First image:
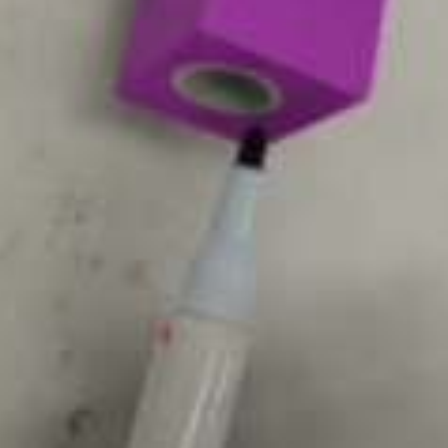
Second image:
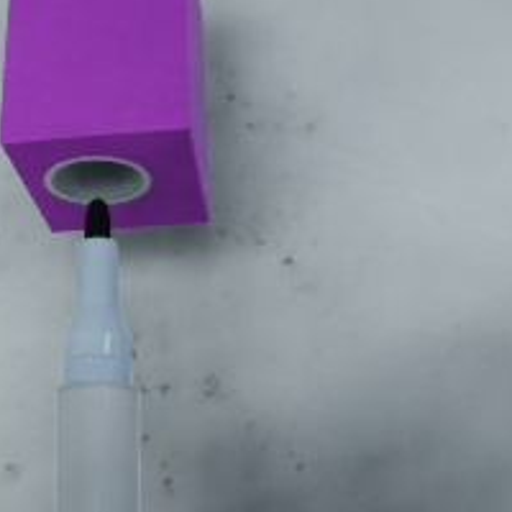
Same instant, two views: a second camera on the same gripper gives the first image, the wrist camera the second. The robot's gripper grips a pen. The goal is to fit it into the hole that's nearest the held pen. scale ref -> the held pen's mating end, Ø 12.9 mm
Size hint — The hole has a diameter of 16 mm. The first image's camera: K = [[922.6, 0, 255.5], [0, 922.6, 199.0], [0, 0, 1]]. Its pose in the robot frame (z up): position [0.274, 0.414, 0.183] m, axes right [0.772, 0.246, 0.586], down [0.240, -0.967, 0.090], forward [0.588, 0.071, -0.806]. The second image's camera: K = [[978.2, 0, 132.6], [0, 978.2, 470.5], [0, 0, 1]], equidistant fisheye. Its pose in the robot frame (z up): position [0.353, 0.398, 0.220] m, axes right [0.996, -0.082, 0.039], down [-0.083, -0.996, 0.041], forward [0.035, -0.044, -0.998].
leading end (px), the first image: (258, 126)
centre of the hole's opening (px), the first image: (226, 90)
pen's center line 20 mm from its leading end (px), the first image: (227, 248)
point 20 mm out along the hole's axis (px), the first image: (203, 201)
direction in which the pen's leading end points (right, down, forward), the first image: [0.24, -0.95, 0.21]
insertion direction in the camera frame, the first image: [0.18, -0.94, 0.30]
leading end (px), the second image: (97, 198)
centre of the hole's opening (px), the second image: (97, 181)
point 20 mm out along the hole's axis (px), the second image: (95, 287)
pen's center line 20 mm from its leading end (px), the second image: (97, 318)
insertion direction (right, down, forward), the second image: [0.00, -0.98, 0.18]
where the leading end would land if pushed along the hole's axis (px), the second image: (98, 152)
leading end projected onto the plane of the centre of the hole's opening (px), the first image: (268, 76)
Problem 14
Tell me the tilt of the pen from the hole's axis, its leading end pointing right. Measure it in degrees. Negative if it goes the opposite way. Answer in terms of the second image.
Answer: -1
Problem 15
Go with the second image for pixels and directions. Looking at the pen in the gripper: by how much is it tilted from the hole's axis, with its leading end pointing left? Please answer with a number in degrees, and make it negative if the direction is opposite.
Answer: 1
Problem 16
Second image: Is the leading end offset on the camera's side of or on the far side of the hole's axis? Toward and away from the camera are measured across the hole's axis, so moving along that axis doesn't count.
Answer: camera's side
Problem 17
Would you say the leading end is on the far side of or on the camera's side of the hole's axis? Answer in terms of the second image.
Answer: camera's side
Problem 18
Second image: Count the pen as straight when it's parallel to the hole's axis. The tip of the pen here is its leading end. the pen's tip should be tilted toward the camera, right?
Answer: no
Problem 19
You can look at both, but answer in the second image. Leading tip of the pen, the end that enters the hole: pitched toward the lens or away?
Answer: Toward the lens
